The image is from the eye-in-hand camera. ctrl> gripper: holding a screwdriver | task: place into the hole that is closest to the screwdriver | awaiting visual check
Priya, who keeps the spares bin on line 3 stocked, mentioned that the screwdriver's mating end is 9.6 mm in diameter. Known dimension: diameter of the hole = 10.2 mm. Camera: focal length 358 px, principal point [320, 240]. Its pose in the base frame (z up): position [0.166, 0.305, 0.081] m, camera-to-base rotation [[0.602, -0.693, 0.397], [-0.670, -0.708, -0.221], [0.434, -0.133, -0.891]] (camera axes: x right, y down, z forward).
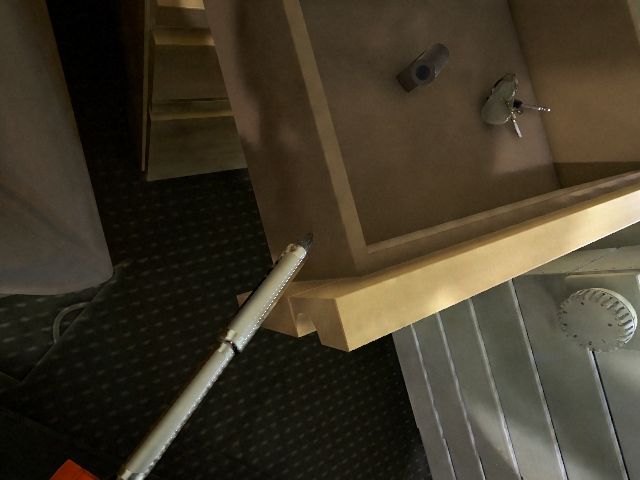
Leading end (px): [312, 233]
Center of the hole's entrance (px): [422, 72]
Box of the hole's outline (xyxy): [415, 64, 430, 80]
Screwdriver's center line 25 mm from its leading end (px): [282, 272]
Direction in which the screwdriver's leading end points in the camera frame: [0.44, -0.62, 0.65]
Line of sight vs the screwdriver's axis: 49°
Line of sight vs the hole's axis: 25°
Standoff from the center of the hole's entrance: 160.5 mm
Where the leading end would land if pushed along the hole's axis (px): [426, 87]
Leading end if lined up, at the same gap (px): [301, 214]
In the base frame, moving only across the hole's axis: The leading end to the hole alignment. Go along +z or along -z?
+z
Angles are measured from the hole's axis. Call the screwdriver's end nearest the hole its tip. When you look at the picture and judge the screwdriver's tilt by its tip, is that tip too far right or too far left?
The tip is too far left.
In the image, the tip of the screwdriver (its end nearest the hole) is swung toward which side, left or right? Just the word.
left
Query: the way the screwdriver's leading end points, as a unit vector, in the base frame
[0.95, 0.00, -0.31]
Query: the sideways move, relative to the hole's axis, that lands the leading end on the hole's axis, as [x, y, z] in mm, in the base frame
[0.9, 9.7, 3.8]
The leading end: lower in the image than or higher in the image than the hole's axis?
Lower
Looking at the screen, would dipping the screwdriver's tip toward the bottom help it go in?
No
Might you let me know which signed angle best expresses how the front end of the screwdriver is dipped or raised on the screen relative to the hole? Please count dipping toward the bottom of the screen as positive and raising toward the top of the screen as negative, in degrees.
+3°
